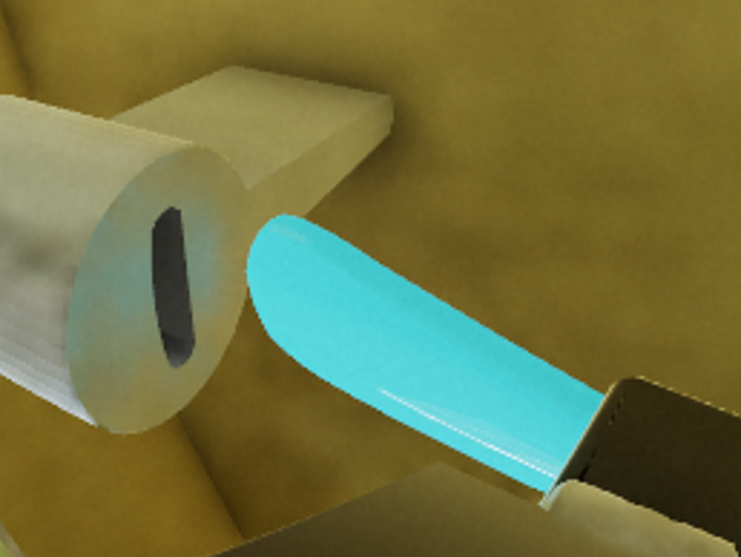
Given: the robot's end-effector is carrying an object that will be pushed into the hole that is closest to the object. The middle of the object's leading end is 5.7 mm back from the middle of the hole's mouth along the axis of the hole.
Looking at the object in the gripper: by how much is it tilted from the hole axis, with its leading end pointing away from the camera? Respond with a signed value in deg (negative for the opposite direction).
+12
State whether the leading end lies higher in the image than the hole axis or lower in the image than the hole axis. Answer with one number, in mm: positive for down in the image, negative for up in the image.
-8.4
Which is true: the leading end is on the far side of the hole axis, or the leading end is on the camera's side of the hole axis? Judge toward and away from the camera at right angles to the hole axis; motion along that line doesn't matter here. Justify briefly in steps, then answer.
Leading end at (256, 267), hole at (172, 294)
Gap along the axis ≈ 5.7 mm
Pushed straight in, it lands at (227, 258)
Its miss has a component of 41.1 px away from the camera
Scale that way ≈ 3.32 px/mm
Offset = 41.1 / 3.32 = 12.4 mm
=> far side
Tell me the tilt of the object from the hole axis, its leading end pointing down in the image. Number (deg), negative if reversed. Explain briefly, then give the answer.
Leading end at (256, 267)
50 mm back along its center line: (511, 416)
If it were straight, that would be at (554, 358)
The difference has a component of 67.4 px down in the image
At about 7.29 px/mm, that's 67.4 / 7.29 = 9.2 mm
Its tail end leans asin(9.2 / 50) = 11° that way, so its leading end points up in the image
=> -11
